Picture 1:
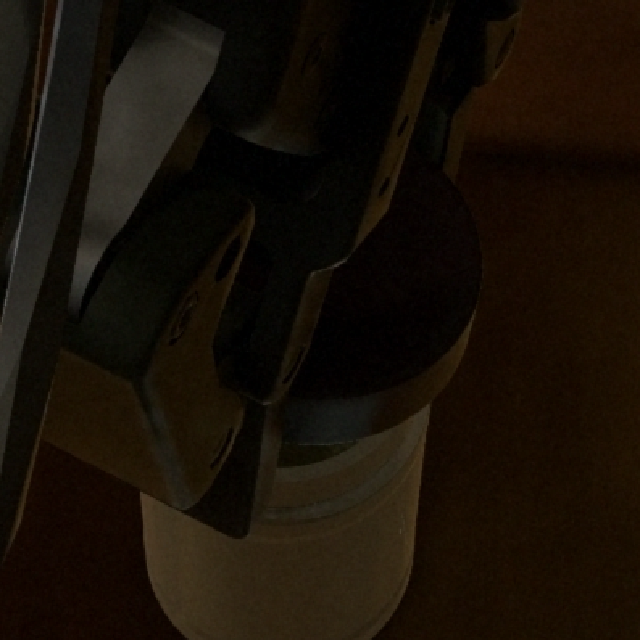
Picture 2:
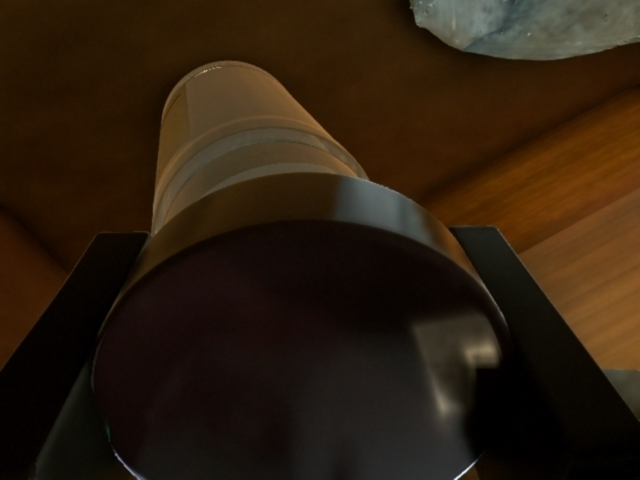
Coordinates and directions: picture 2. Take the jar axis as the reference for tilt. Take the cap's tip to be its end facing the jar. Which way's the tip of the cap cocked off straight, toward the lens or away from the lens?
Away
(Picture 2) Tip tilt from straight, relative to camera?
4° away from the camera.
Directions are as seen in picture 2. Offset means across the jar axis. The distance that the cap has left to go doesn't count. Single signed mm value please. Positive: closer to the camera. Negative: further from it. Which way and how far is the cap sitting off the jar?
3
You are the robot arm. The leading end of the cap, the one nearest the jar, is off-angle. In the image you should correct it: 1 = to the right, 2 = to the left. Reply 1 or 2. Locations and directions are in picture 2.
2
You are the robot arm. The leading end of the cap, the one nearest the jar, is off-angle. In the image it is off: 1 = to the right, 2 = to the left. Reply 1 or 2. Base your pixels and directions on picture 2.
1
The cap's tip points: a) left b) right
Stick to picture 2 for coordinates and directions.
b
